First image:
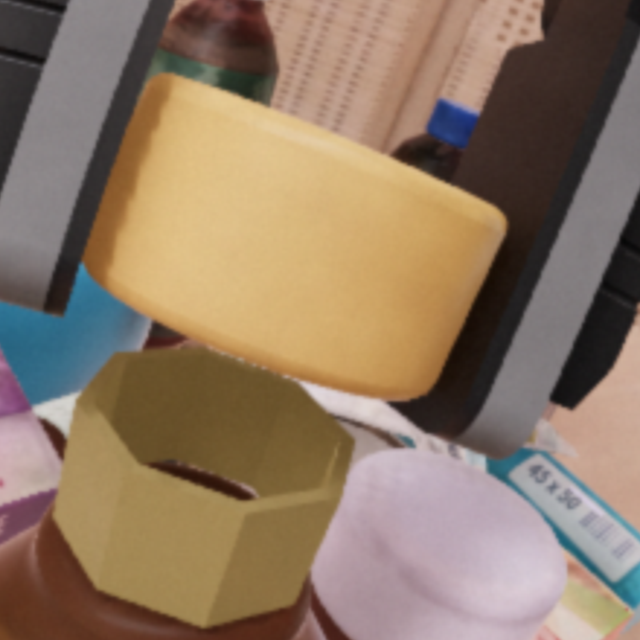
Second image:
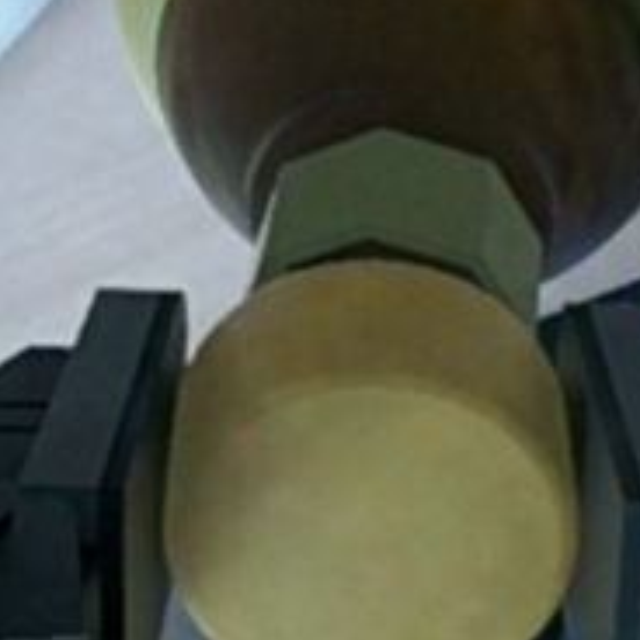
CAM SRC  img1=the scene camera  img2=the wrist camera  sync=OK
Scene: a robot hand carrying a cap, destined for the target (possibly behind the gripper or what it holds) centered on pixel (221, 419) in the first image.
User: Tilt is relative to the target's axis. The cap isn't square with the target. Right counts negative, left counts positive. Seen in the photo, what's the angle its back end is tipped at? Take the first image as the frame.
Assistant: -3.6°
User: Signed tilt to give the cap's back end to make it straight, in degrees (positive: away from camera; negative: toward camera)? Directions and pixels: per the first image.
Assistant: -12.0°
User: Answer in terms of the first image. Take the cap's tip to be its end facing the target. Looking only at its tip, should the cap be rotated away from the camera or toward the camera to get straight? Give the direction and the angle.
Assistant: Away from the camera, 12.0°
